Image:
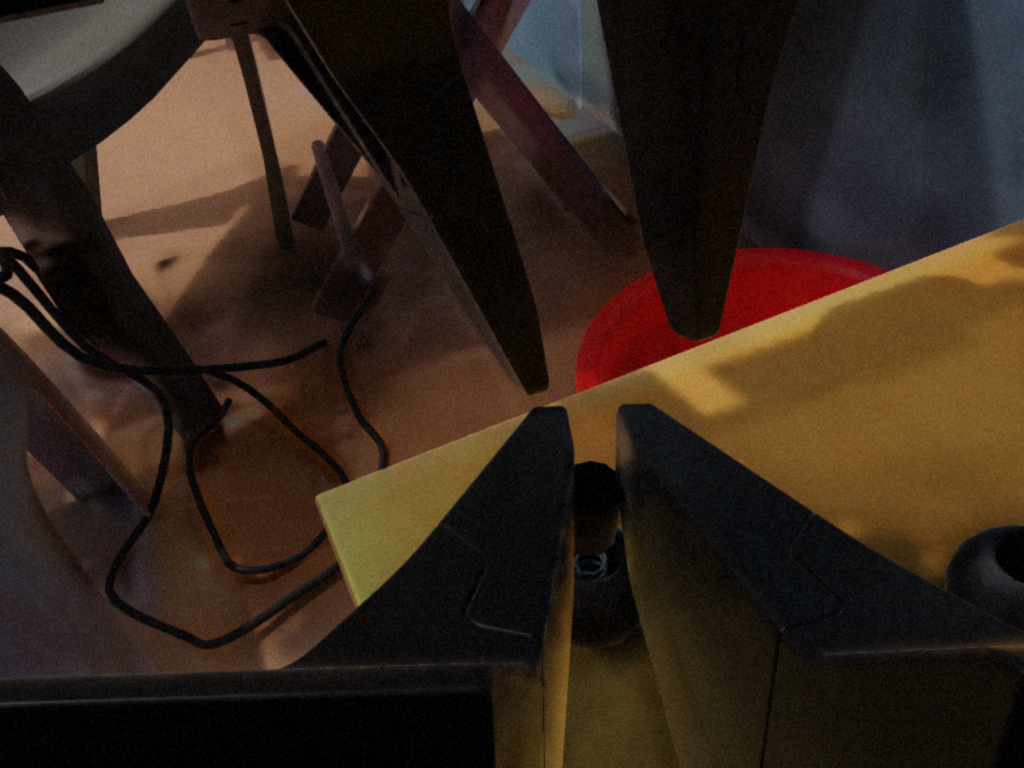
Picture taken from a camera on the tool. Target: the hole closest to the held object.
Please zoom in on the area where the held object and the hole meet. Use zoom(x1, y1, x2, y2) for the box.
zoom(510, 410, 700, 600)
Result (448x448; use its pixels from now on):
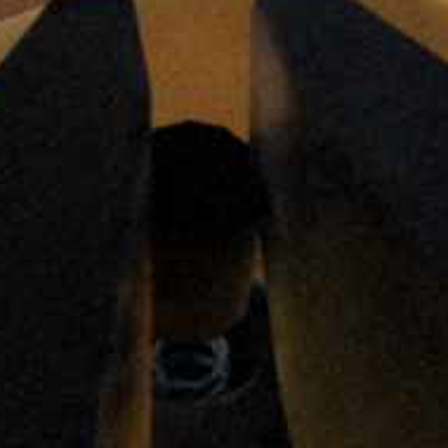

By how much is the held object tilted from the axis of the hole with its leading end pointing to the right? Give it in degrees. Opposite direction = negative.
-4.3

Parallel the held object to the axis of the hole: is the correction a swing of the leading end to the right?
yes

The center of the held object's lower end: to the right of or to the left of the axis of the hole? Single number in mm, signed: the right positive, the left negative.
-0.2

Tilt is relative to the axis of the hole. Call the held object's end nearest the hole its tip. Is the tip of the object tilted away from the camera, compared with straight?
Yes
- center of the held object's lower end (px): (183, 288)
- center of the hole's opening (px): (189, 338)
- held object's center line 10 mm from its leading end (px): (191, 202)
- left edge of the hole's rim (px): (112, 341)
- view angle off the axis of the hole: 37.0°
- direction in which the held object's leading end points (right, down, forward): [0.02, 0.60, 0.80]
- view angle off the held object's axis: 27.5°
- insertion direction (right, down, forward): [0.10, 0.74, 0.67]
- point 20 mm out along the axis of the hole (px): (174, 107)
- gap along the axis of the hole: 5.2 mm
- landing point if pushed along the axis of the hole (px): (186, 343)
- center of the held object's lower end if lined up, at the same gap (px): (185, 282)
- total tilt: 11.9°
